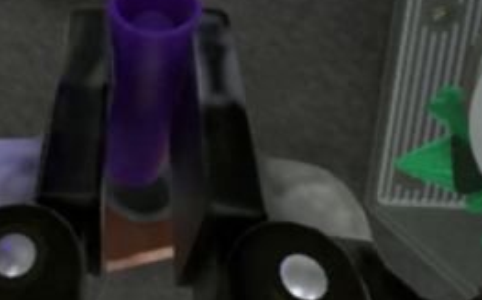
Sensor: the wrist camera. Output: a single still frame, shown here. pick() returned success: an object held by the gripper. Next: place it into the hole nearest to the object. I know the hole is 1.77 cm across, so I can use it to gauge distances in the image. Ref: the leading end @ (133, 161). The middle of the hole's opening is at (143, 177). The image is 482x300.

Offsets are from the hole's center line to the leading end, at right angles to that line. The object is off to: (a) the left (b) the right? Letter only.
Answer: a
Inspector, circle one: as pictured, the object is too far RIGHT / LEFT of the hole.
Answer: Left
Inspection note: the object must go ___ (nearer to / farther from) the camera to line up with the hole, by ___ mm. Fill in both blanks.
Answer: Nearer to, 2.0 mm
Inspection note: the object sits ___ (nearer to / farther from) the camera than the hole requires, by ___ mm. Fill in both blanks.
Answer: Farther from, 2.0 mm
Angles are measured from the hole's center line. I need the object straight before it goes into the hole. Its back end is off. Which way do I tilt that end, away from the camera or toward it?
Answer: Toward the camera.
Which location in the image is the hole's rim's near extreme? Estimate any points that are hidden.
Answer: (135, 212)
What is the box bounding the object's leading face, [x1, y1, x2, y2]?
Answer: [103, 136, 163, 187]
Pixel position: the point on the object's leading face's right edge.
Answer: (163, 167)
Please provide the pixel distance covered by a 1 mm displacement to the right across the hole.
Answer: 4.2
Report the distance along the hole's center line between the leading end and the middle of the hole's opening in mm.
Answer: 4.3 mm
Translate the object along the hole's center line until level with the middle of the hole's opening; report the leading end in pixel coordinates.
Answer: (132, 166)
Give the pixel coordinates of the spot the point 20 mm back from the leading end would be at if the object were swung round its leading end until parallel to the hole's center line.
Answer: (140, 125)
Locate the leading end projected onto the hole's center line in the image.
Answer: (145, 172)
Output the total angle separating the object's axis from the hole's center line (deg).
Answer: 11.4
